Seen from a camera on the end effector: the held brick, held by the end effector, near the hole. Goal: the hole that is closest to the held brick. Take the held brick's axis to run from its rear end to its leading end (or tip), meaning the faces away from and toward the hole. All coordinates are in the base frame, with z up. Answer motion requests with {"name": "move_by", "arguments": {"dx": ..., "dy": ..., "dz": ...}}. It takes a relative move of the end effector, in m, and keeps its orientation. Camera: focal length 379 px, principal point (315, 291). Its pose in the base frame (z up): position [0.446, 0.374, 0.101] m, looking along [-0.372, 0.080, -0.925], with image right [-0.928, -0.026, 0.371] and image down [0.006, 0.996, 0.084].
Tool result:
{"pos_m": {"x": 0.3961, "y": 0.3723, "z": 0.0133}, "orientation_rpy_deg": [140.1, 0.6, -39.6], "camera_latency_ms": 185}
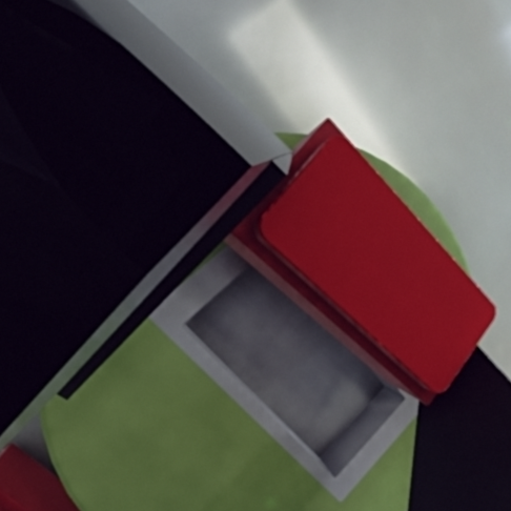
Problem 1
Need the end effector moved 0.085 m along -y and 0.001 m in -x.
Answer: {"name": "move_by", "arguments": {"dx": -0.0010, "dy": -0.0850, "dz": 0.0000}}

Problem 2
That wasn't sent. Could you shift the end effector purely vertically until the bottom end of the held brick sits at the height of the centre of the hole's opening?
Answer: {"name": "move_by", "arguments": {"dx": 0.0000, "dy": 0.0000, "dz": -0.0045}}
